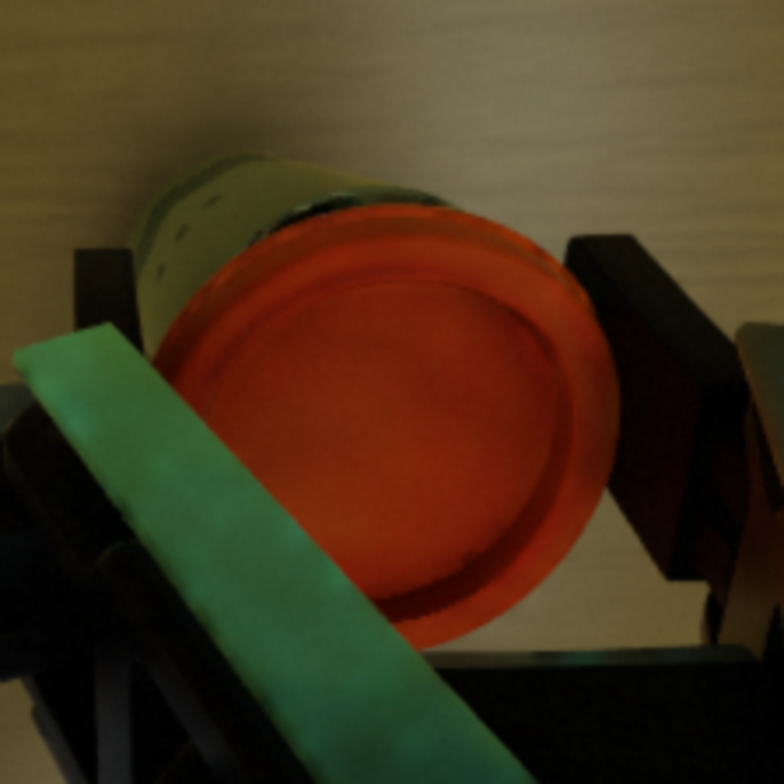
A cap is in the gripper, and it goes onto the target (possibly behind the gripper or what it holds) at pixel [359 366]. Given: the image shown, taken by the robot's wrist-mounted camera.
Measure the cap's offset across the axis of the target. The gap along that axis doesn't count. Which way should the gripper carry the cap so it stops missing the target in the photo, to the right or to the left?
It should carry it to the right.
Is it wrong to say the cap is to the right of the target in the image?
Yes
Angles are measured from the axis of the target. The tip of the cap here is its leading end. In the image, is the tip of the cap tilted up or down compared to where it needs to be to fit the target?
up
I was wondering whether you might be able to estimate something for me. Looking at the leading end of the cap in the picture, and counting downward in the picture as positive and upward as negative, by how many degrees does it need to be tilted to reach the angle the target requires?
+7°
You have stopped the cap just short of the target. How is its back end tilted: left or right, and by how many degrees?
Left, 5°
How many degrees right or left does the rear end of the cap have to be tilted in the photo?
5° right.
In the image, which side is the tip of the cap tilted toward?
Right
